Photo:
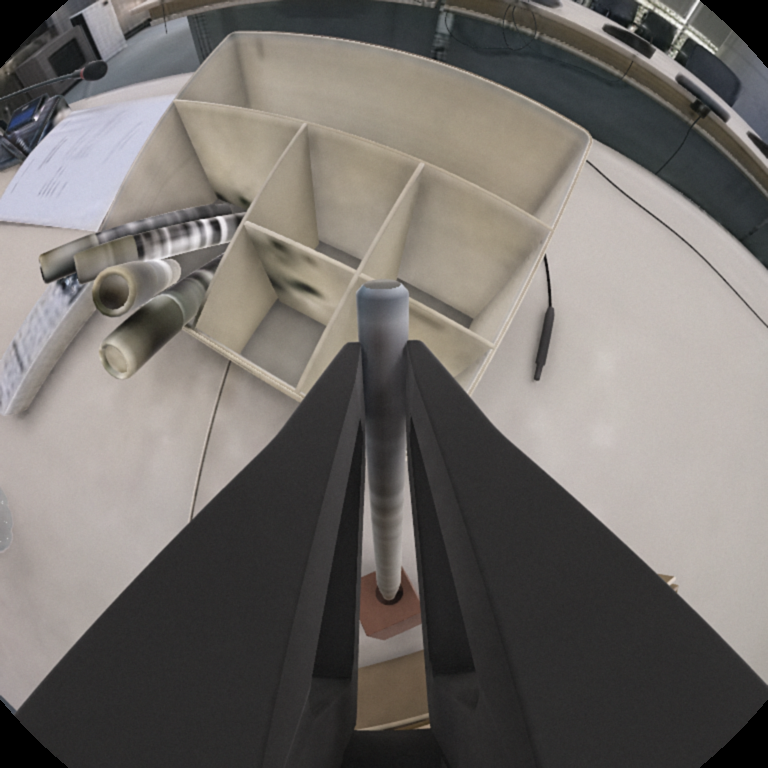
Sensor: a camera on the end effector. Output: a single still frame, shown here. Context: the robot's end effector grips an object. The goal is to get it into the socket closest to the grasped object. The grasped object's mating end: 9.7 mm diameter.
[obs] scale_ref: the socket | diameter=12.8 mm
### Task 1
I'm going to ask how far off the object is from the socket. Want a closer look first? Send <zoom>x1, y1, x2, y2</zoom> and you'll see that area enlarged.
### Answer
<zoom>330, 550, 430, 650</zoom>
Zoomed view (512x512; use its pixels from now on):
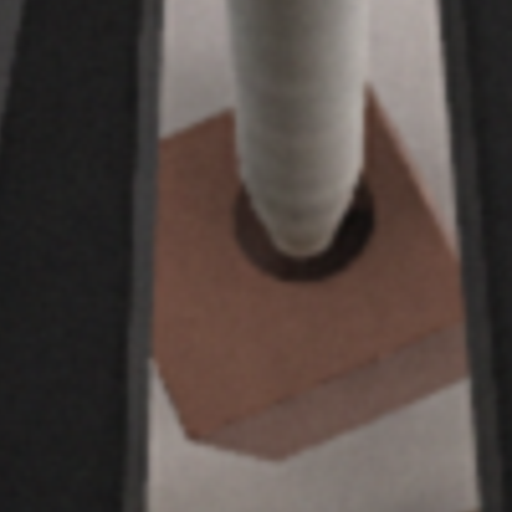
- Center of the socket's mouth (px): x=303, y=215
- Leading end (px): x=301, y=232
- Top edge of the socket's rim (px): x=302, y=148
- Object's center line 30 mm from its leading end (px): x=299, y=88
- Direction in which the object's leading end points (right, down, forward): [0.02, 0.84, 0.54]
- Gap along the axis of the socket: 1.5 mm
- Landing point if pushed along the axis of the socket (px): x=305, y=235
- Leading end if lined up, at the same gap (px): x=300, y=212
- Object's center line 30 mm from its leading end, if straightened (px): x=225, y=162
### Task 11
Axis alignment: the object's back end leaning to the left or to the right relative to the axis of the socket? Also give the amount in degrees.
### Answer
Right, 10.1°
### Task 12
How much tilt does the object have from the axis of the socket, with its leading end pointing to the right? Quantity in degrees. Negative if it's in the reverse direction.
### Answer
-10.1
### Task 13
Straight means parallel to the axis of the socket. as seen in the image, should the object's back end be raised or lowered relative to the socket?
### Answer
it should be lowered.
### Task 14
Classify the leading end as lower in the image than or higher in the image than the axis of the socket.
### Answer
Lower
